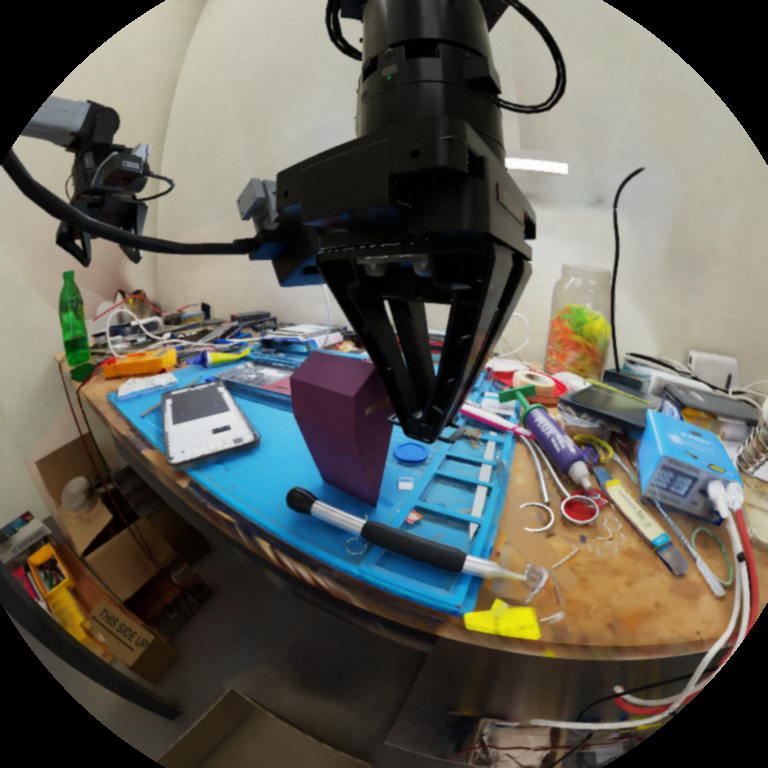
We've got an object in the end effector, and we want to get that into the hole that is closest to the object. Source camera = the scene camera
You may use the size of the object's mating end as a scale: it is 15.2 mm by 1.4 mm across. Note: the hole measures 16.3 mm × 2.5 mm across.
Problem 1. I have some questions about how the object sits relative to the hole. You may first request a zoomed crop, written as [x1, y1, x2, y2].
[350, 340, 500, 490]
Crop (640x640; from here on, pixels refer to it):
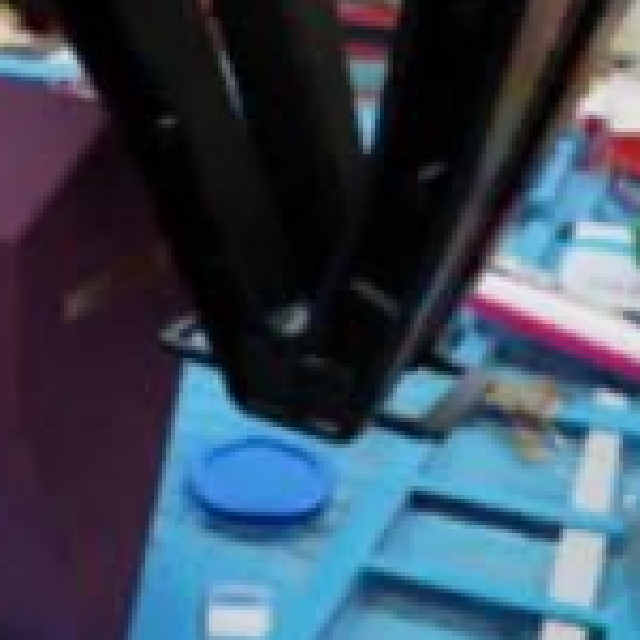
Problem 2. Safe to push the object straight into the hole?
No. Move the object 2 mm toward the top of the picture and 4 mm to the near side. Then push it straight in.
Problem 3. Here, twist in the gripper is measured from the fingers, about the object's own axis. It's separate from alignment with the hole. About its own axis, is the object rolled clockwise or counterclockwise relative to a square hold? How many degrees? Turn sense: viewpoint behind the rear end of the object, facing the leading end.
Clockwise, 1°
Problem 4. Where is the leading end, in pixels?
x=191, y=319
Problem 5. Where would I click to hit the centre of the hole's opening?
x=117, y=280
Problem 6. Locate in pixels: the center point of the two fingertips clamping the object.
x=327, y=369
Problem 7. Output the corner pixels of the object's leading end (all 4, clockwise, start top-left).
x=154, y=336, x=226, y=293, x=225, y=304, x=154, y=348
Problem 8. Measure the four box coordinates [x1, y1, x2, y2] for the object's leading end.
[154, 293, 226, 348]
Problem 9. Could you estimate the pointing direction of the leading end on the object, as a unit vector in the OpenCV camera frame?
[-0.82, -0.22, 0.53]
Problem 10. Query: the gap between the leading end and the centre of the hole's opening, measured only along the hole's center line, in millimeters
8 mm
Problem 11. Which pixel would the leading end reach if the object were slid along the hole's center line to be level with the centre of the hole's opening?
x=130, y=301
